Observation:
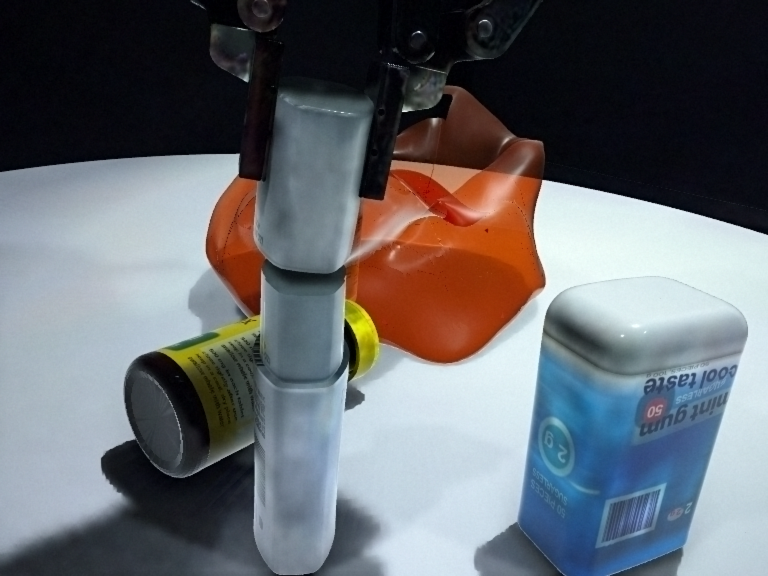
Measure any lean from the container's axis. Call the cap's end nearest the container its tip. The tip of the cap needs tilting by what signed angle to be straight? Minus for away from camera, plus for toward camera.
+4°
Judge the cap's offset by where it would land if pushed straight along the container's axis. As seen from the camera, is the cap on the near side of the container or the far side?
far
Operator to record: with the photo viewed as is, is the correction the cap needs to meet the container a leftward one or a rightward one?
Rightward
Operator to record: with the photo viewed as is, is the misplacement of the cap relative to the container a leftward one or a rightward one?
Leftward
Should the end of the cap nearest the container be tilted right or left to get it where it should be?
right
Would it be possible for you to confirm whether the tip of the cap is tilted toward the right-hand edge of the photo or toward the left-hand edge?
It is tilted toward the left-hand edge.
